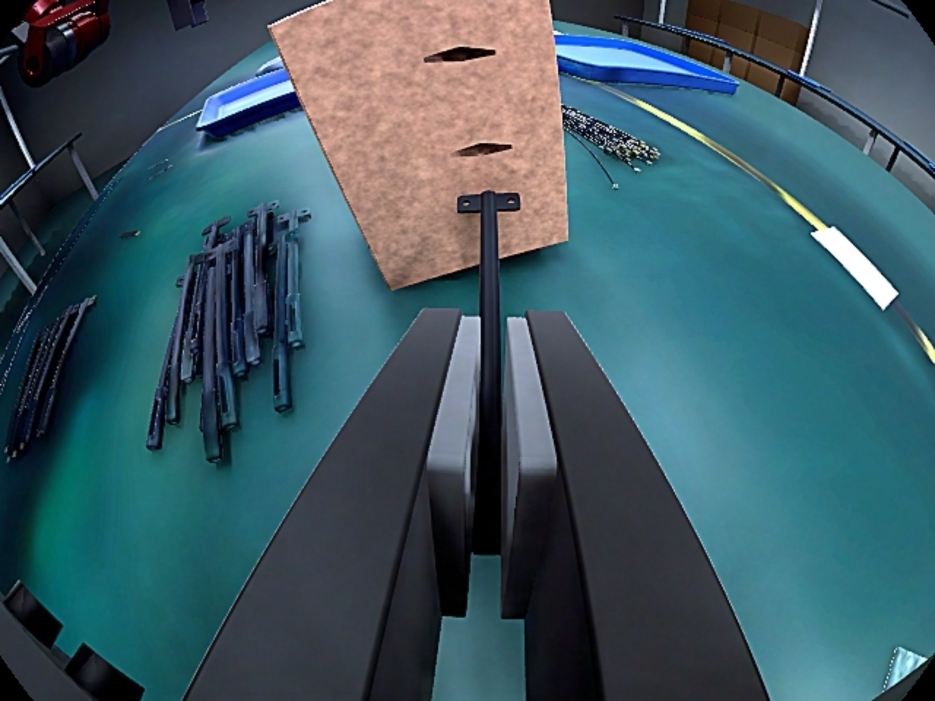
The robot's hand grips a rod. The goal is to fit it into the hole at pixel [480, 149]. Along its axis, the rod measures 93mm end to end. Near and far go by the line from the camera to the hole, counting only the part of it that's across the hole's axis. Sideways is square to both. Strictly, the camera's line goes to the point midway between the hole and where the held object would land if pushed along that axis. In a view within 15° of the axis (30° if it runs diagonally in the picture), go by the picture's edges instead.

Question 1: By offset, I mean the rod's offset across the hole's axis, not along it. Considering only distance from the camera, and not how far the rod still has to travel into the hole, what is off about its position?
It is too far from the camera
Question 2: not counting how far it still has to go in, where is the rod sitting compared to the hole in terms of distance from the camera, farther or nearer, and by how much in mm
farther, 9.7 mm
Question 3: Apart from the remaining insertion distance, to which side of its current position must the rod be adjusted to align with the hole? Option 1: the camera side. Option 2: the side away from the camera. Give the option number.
1
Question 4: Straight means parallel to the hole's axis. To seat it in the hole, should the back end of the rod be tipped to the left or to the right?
right
